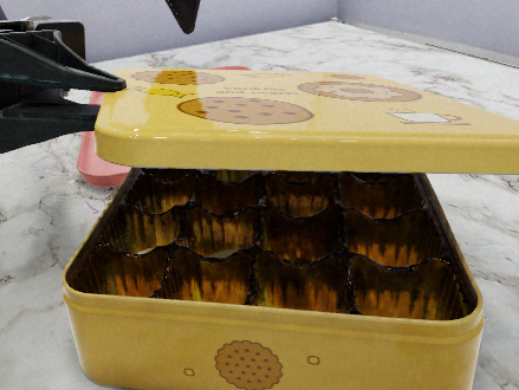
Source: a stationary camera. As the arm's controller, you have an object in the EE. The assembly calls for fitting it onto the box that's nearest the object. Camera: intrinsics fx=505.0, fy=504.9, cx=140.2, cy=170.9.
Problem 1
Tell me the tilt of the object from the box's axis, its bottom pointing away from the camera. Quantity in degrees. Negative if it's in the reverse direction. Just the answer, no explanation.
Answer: -8

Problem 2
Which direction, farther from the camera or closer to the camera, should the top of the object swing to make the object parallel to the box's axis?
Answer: closer

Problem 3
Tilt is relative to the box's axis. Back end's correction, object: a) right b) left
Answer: b

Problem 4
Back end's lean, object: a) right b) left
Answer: a

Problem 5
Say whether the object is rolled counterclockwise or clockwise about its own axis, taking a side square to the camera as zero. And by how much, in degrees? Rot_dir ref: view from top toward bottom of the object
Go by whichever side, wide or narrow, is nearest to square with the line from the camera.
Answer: counterclockwise, 16°

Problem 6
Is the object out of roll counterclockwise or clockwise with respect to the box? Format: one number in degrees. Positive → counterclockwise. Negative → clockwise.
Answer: 17

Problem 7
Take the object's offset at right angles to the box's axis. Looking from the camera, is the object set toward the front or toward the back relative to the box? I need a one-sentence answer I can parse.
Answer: It is set toward the back.
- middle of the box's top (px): (259, 200)
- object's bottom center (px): (274, 116)
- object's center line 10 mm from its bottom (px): (276, 98)
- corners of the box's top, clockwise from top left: (147, 140), (409, 135), (500, 329), (46, 292)
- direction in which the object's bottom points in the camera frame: [-0.02, 0.95, 0.32]
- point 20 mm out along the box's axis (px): (258, 168)
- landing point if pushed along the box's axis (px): (276, 190)
